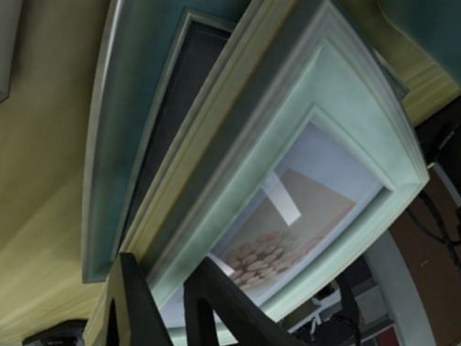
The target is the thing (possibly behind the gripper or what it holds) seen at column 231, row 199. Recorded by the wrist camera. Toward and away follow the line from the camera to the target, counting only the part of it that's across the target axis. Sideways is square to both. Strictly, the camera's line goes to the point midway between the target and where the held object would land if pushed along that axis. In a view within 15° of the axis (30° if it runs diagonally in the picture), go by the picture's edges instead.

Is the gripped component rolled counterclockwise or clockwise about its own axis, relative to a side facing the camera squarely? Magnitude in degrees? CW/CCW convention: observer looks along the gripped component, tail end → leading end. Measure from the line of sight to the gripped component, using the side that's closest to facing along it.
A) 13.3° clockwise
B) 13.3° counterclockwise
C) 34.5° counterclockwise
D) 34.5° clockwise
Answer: C

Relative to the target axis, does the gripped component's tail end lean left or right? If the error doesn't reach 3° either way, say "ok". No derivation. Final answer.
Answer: right

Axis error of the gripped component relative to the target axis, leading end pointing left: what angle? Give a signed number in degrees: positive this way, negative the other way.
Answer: +4.8

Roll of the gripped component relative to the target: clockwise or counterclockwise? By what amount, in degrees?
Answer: 11.0° clockwise

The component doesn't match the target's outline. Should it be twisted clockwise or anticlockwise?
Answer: anticlockwise

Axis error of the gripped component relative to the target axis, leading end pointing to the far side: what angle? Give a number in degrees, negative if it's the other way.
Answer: +10.6

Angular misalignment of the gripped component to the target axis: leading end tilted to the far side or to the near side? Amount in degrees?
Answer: 10.6° to the far side

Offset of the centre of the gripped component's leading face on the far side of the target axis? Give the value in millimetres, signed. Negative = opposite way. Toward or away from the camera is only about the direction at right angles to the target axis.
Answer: +18
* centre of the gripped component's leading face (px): (255, 254)
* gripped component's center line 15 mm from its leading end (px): (267, 277)
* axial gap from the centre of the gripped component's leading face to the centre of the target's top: 26 mm
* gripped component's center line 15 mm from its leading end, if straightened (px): (265, 280)
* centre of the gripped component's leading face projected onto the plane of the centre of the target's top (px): (237, 213)
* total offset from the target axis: 18 mm
